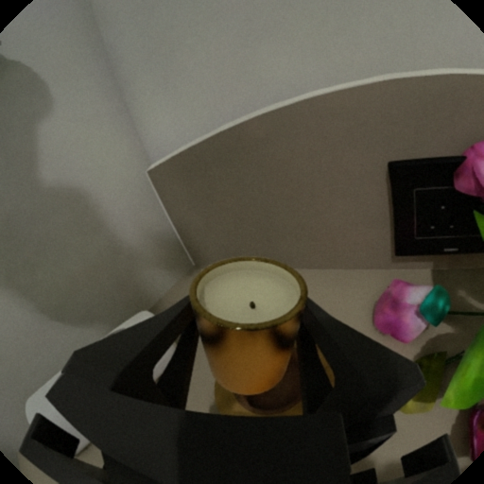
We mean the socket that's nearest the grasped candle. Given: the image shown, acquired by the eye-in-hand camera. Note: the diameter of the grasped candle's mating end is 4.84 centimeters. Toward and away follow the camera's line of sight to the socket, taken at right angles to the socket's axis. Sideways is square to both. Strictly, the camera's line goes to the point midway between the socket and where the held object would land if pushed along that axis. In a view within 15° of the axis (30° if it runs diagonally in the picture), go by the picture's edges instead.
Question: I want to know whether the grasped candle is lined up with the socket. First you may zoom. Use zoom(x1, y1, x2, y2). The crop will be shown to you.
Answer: zoom(130, 230, 380, 480)
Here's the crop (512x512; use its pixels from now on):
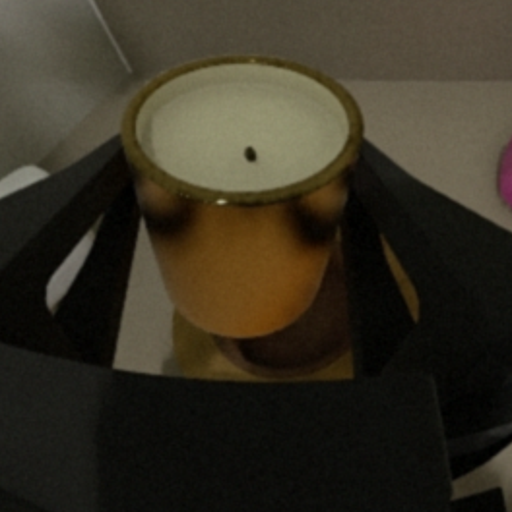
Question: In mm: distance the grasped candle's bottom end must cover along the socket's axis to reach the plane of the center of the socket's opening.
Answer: 24 mm
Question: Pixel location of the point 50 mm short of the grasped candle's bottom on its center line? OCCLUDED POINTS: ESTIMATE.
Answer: (242, 155)
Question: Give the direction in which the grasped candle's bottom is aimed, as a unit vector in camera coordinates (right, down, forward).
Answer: [0.02, 0.90, 0.43]
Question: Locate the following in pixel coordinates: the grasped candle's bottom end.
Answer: (241, 273)
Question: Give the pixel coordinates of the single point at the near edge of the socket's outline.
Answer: (329, 353)
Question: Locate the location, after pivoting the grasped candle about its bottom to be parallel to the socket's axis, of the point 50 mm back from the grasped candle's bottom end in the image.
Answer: (168, 167)
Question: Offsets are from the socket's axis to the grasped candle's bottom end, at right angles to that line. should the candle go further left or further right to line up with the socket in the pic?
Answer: further right
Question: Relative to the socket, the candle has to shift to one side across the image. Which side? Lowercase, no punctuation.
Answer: right
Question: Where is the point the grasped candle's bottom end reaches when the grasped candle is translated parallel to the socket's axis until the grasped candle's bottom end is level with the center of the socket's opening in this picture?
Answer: (266, 306)
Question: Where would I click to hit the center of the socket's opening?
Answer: (288, 301)
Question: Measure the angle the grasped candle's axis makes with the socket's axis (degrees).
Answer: 20°
